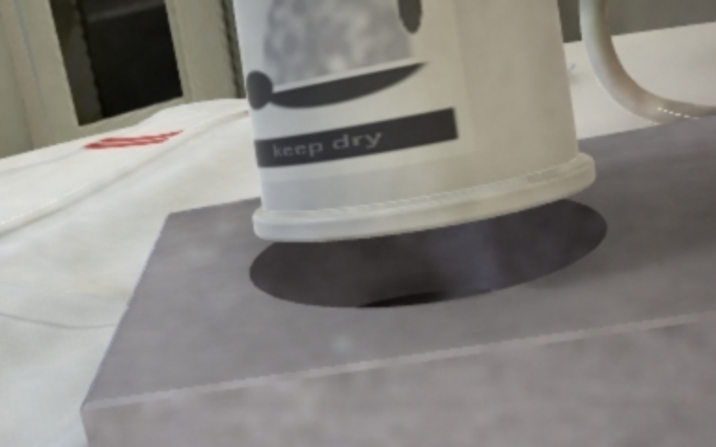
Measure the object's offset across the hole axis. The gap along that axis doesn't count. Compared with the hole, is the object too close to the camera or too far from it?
Too close
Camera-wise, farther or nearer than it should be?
Nearer
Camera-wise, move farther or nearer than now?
Farther
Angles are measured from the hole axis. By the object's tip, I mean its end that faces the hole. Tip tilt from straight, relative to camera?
8° toward the camera.
